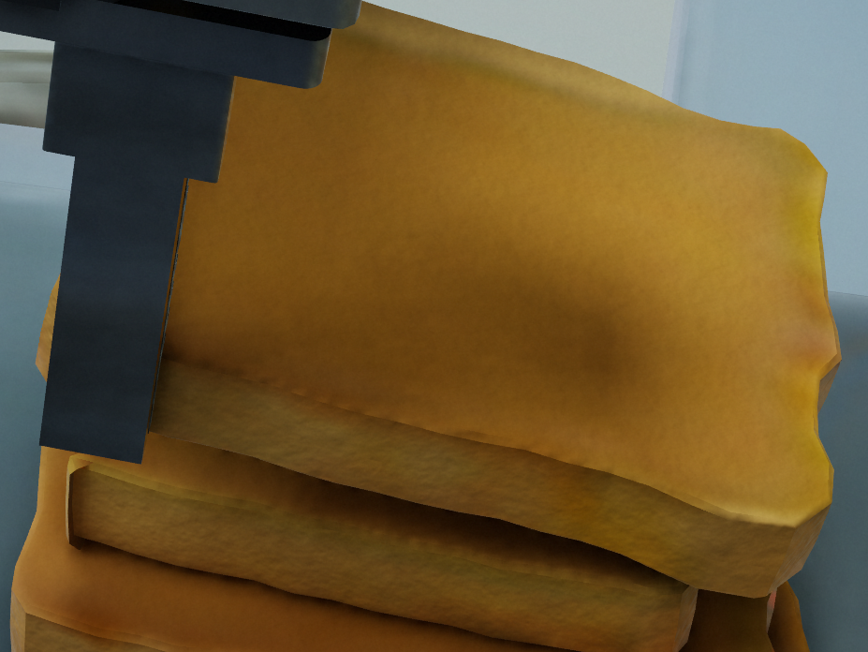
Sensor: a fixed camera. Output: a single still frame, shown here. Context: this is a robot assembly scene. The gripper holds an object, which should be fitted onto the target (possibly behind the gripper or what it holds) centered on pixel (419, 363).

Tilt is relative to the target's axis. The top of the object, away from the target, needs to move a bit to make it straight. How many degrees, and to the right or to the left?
9° to the left

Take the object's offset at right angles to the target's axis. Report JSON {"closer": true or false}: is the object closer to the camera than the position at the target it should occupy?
{"closer": true}

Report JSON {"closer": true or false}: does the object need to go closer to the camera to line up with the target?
{"closer": false}

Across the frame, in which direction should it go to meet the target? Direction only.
left

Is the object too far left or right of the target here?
right
